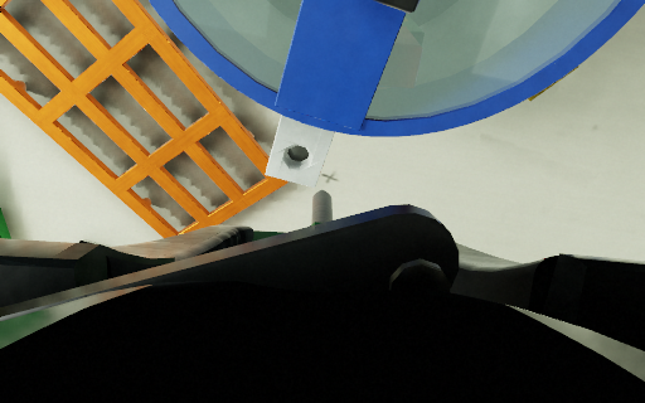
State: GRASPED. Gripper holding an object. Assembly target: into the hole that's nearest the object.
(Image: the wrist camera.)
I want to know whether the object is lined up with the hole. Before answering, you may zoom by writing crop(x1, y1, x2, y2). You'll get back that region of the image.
crop(250, 120, 380, 250)
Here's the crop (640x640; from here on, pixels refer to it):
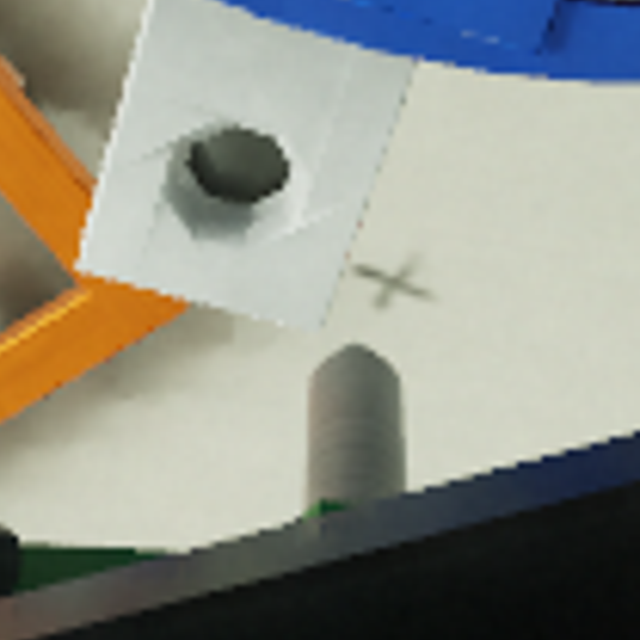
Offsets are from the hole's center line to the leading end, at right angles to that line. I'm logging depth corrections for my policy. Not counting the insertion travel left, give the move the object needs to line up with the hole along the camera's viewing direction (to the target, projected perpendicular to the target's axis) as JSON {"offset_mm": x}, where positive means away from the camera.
{"offset_mm": -5.2}
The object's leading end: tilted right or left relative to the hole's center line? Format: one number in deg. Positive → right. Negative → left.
+0.2
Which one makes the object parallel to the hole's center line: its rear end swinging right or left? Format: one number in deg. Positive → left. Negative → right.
-0.2
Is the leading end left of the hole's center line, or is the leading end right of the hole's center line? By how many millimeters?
right, 8.3 mm
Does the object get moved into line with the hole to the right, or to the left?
left
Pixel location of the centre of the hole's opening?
(238, 184)
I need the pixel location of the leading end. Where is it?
(355, 355)
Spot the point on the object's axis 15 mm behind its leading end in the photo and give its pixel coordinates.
(355, 473)
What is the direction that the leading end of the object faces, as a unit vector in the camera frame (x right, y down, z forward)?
[0.00, -0.48, 0.88]
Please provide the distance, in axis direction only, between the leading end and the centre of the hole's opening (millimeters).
13.0 mm
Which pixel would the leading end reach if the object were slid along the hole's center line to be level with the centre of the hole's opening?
(354, 256)
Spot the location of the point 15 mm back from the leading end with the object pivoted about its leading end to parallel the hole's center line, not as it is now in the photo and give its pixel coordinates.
(355, 491)
